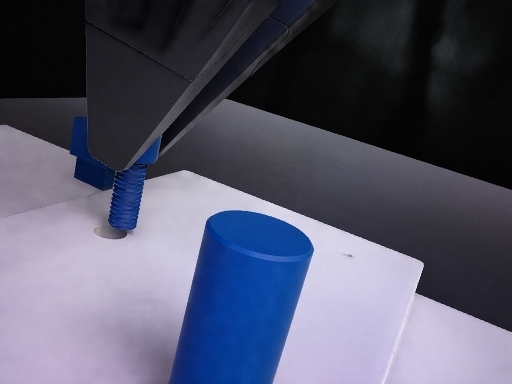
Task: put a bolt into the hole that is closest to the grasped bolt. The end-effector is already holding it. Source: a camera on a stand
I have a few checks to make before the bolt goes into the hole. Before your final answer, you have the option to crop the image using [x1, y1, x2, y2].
[40, 140, 170, 270]
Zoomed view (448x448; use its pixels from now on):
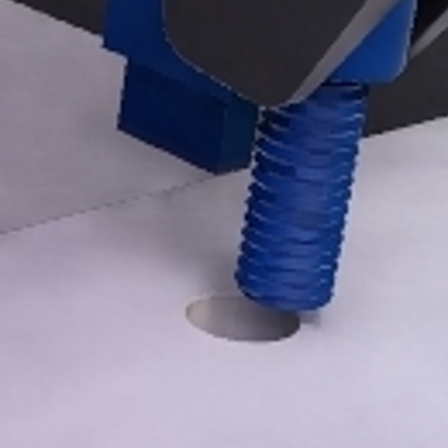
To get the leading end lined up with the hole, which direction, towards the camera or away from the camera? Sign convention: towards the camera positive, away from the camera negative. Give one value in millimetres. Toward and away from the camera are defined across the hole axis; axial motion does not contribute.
1
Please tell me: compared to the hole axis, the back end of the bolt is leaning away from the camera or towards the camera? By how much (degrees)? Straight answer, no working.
Towards, 1 degree
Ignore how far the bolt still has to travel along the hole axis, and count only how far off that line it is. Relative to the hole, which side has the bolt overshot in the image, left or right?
Right
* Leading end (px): [283, 289]
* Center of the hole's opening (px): [243, 316]
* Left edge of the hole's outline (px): [186, 308]
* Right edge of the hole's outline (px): [299, 324]
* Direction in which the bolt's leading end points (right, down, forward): [-0.24, 0.92, 0.31]
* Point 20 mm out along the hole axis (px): [282, 88]
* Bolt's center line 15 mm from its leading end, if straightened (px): [313, 120]
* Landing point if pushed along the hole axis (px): [278, 317]
